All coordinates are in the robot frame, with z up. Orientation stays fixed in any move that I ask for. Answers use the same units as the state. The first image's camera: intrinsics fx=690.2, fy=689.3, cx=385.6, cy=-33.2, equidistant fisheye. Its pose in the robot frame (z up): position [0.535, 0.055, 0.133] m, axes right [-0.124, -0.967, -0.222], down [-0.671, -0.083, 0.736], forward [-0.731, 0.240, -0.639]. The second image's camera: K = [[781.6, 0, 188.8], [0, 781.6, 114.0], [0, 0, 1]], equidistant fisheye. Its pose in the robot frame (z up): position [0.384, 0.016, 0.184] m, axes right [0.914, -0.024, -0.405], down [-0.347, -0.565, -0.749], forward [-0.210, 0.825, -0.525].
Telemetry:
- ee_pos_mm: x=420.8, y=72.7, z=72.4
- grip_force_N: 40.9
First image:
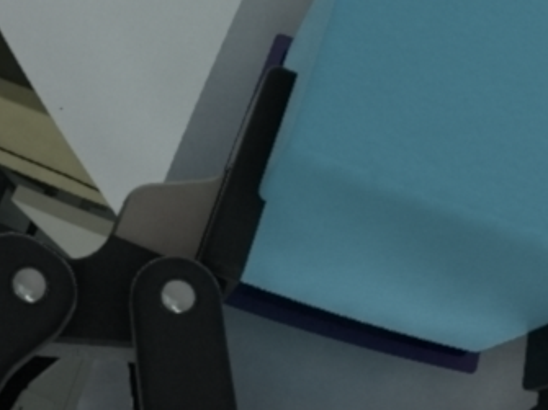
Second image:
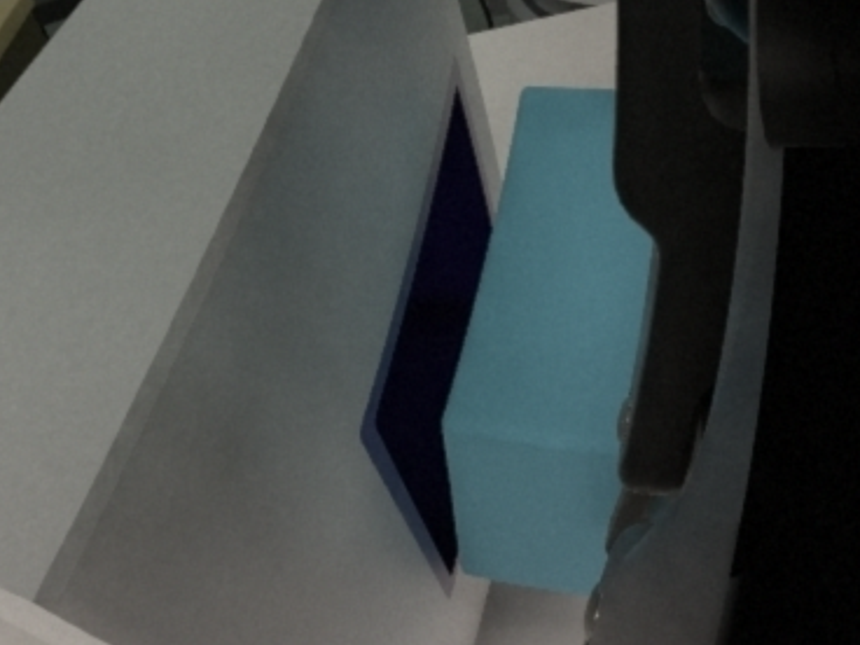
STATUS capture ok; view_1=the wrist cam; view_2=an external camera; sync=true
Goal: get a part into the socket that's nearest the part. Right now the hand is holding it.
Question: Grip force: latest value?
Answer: 40.9 N
